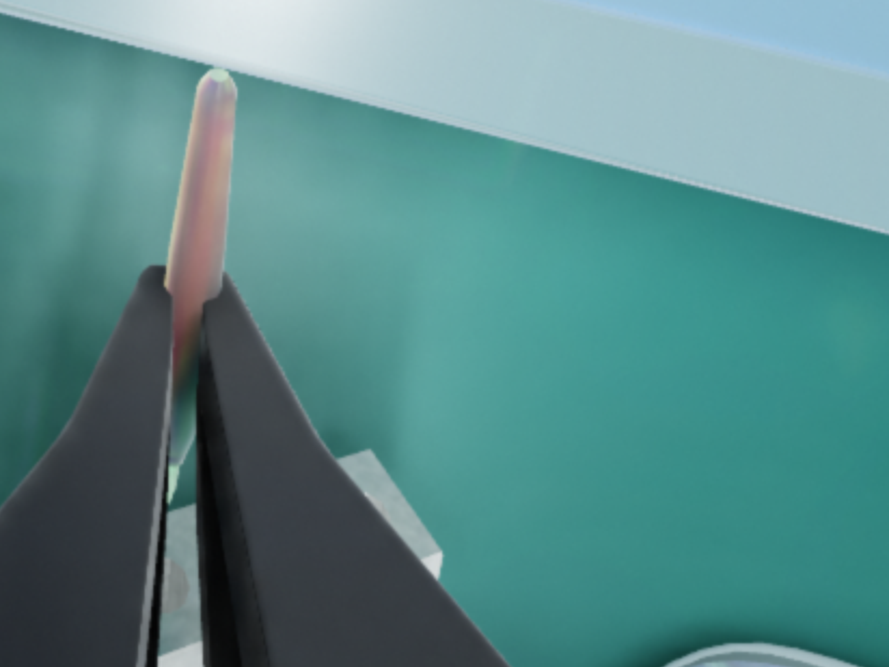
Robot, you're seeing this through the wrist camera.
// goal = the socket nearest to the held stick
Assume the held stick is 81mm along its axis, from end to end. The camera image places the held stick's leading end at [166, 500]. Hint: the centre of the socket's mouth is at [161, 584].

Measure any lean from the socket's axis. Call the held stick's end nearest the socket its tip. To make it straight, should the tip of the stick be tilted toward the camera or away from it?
The tip should be tilted 16° toward the camera.

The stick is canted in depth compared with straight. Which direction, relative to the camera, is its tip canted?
Away from the camera

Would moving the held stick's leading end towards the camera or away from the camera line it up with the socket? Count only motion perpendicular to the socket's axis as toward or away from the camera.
towards

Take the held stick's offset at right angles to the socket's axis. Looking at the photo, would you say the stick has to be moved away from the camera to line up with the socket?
No

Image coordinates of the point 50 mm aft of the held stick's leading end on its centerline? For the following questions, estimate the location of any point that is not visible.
[193, 286]

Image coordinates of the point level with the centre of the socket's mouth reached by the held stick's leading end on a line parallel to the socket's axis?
[161, 561]

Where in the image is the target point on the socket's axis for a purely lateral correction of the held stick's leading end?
[166, 522]
